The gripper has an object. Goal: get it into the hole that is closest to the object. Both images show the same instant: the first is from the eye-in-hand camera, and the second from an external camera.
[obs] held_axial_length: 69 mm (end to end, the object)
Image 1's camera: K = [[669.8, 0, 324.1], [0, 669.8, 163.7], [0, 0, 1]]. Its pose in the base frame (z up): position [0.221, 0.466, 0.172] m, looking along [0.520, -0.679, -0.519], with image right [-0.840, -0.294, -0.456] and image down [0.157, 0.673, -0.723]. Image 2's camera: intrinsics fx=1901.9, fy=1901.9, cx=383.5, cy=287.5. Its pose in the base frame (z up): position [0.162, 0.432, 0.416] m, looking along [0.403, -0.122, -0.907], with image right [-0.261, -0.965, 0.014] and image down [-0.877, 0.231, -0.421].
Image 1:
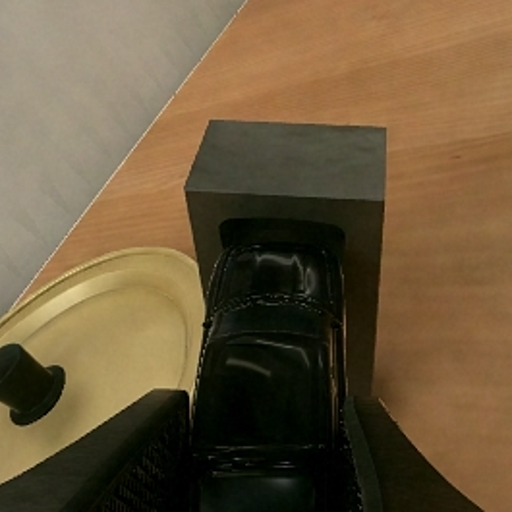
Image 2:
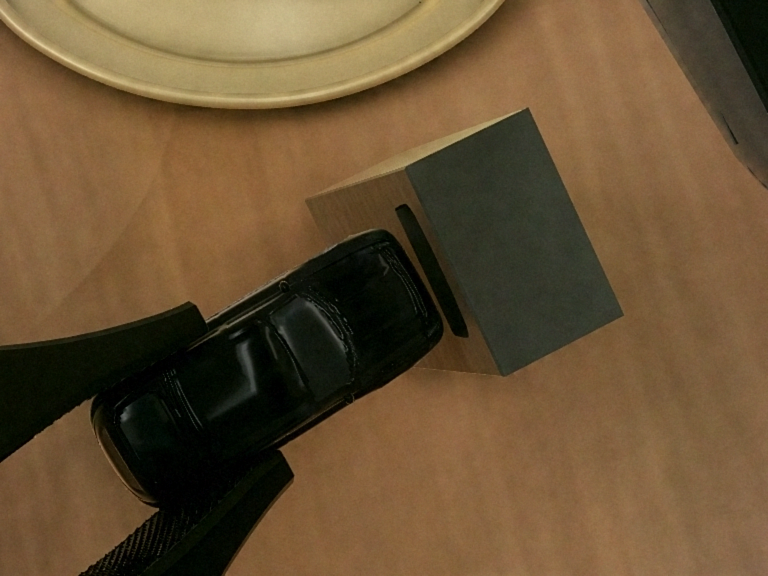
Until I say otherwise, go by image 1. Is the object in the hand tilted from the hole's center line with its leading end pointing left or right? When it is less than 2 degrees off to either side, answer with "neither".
left

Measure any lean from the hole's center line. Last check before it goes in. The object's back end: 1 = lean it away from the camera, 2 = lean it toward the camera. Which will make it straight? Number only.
2
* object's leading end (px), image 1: (279, 247)
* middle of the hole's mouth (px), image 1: (282, 240)
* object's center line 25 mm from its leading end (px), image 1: (273, 348)
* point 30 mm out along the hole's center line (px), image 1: (261, 351)
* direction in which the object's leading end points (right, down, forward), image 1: [0.00, -0.70, 0.71]
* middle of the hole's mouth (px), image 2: (432, 271)
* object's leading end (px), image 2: (420, 276)
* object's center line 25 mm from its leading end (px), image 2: (308, 343)
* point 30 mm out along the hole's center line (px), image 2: (295, 339)
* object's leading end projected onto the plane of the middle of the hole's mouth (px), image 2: (433, 270)
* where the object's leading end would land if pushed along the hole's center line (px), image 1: (281, 239)

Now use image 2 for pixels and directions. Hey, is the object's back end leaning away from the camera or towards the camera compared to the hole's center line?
away

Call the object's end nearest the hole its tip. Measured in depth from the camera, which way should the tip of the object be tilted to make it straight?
Away from the camera
